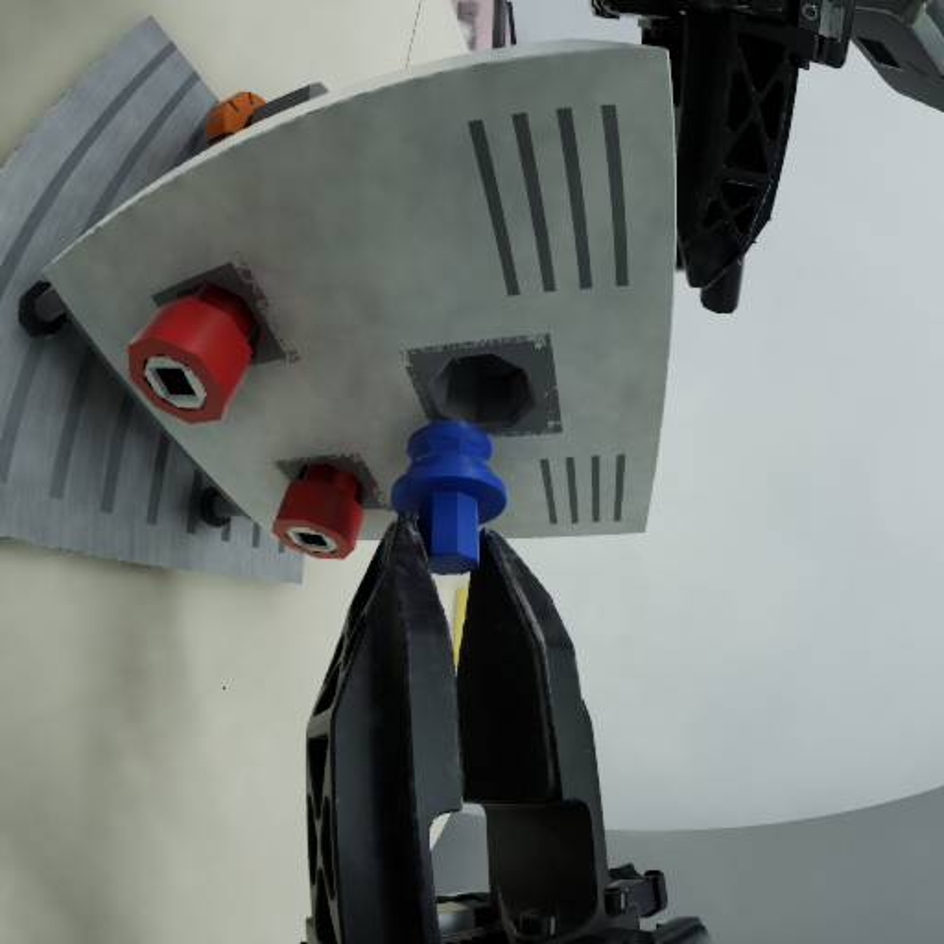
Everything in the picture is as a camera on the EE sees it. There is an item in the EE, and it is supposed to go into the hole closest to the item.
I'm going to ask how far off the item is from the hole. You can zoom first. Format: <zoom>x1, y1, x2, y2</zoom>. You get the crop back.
<zoom>290, 290, 600, 600</zoom>
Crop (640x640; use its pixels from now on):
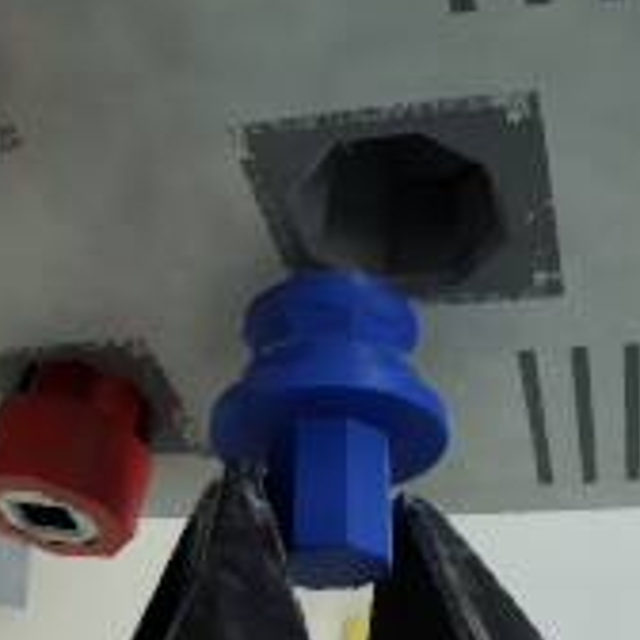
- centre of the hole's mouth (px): (399, 213)
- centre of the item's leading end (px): (329, 312)
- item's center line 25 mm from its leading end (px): (329, 539)
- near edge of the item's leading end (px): (336, 261)
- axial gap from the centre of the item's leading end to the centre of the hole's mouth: 4.4 mm
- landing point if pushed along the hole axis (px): (335, 280)
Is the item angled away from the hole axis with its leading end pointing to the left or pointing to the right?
left
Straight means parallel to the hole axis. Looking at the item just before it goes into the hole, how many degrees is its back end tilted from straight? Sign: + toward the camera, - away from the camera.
-4°
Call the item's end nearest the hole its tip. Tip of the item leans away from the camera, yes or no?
No
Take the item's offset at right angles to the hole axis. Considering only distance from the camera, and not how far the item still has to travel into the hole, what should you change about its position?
Move it closer to the camera
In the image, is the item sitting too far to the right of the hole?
No
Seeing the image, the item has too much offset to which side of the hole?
The left
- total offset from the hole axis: 12.4 mm
